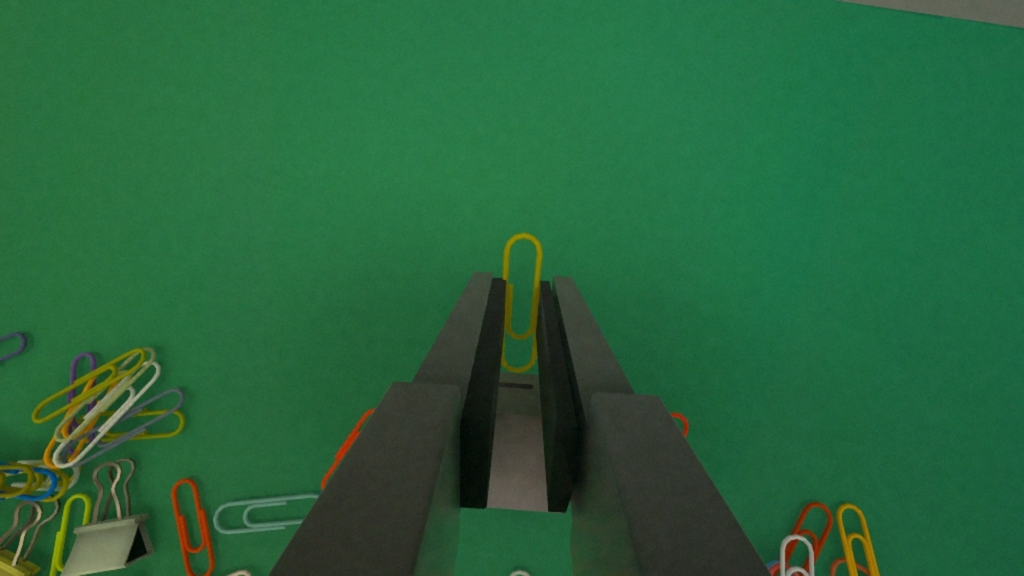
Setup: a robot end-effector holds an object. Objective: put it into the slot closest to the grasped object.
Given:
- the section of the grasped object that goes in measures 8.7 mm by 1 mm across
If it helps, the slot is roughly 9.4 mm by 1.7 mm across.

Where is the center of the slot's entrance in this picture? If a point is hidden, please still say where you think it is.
(513, 385)
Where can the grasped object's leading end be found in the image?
(516, 372)
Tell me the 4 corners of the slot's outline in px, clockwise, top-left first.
(493, 381), (534, 384), (534, 389), (492, 386)
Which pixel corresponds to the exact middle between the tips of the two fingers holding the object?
(521, 304)
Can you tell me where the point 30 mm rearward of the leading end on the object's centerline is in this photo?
(526, 246)
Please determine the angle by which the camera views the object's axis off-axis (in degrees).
56°
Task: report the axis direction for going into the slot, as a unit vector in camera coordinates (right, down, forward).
[-0.06, 0.92, 0.39]
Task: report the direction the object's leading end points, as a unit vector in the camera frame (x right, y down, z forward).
[-0.06, 0.93, 0.37]
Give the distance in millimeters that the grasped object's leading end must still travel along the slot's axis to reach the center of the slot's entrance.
2.1 mm
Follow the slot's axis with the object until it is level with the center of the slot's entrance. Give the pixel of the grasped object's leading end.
(516, 380)
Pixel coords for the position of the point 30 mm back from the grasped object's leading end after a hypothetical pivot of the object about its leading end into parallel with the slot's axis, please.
(525, 247)
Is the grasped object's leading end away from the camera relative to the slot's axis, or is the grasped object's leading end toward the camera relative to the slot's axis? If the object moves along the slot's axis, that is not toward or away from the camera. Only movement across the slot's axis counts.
Away
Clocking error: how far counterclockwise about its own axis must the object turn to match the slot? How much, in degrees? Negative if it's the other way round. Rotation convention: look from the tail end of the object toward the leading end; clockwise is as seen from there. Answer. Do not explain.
-3
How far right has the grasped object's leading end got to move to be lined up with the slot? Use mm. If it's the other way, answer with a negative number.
-0.5
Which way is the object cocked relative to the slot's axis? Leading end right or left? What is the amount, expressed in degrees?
0°
